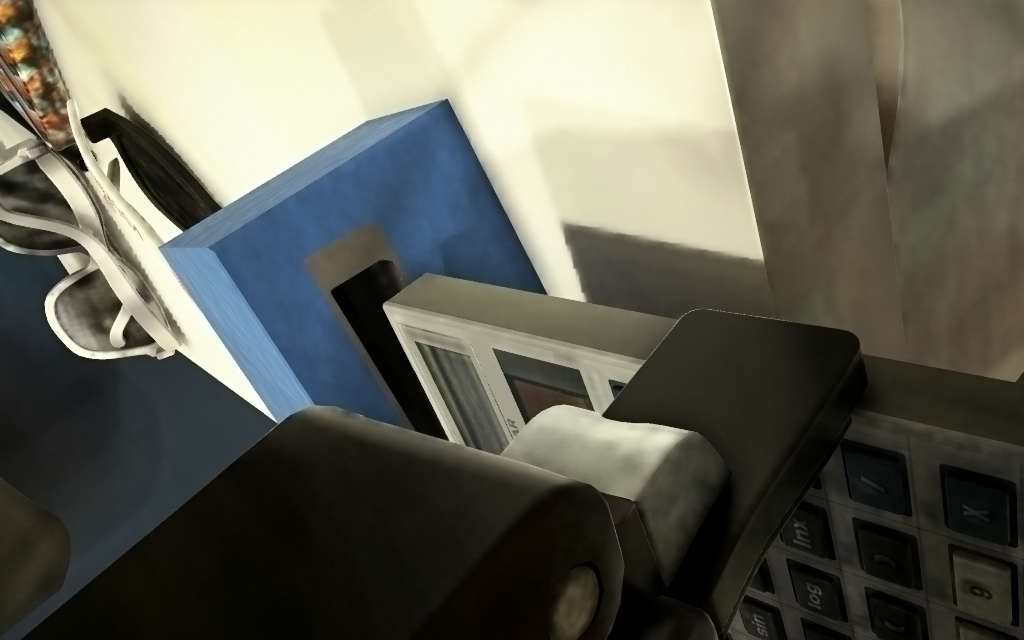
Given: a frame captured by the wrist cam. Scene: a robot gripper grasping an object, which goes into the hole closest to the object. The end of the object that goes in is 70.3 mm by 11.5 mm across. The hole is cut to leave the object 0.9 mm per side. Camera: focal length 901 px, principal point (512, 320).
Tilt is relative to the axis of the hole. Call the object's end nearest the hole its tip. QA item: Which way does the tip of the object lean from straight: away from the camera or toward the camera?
The tip leans 15° toward the camera.
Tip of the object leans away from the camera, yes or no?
No
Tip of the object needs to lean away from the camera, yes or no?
Yes
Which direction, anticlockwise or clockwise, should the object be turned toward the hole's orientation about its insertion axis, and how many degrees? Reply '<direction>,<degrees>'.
clockwise,2
